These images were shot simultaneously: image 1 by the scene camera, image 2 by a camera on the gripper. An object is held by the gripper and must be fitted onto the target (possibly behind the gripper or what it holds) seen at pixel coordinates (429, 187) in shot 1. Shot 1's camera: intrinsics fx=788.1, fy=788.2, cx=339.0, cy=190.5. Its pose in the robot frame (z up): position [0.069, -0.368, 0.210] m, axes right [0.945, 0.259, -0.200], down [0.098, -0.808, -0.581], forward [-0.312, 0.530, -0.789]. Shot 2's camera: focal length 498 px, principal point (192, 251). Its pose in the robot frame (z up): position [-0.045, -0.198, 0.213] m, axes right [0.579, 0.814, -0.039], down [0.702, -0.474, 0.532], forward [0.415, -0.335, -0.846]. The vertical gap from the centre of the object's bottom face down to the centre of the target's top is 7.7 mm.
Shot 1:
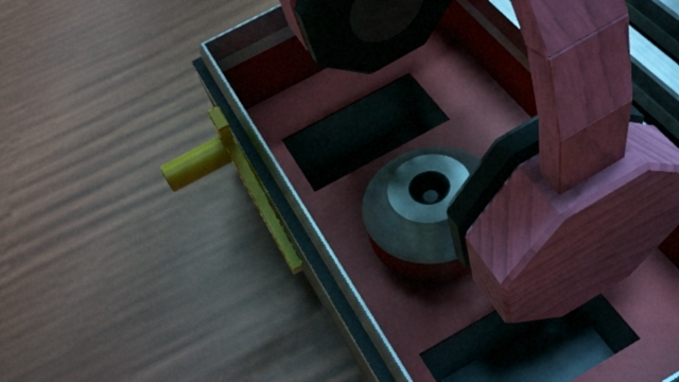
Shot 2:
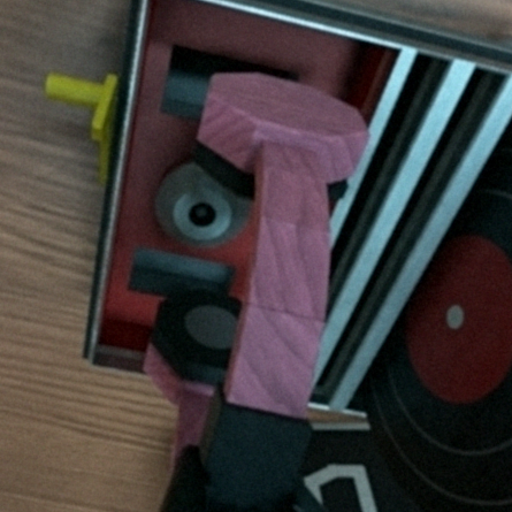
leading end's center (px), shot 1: (462, 137)
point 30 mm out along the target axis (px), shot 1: (414, 111)
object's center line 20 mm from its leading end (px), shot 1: (454, 87)
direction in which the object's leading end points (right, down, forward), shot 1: [0.22, 0.53, 0.82]
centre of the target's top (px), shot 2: (202, 215)
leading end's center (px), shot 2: (238, 224)
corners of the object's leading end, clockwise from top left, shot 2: (251, 70), (317, 87), (228, 333), (181, 322)
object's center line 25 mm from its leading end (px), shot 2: (236, 262)
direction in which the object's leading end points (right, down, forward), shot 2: [0.09, -0.56, 0.82]
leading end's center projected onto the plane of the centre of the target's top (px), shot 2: (237, 214)
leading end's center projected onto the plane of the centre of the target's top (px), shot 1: (464, 155)

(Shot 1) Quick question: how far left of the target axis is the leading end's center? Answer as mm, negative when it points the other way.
-10

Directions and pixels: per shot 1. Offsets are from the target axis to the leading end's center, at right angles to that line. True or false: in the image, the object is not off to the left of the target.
True

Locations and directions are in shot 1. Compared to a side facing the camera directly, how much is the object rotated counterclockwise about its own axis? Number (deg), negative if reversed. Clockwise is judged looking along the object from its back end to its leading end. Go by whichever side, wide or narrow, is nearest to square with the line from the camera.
25

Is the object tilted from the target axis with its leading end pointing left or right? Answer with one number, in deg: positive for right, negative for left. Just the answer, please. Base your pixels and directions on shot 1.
1

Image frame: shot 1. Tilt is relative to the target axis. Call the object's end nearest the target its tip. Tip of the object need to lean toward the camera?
Yes

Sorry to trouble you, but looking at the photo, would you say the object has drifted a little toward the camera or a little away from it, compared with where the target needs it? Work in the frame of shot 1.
away

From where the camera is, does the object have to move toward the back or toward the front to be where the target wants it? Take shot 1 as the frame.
front

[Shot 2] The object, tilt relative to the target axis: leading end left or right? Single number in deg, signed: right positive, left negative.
3

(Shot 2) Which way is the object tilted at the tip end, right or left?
Right
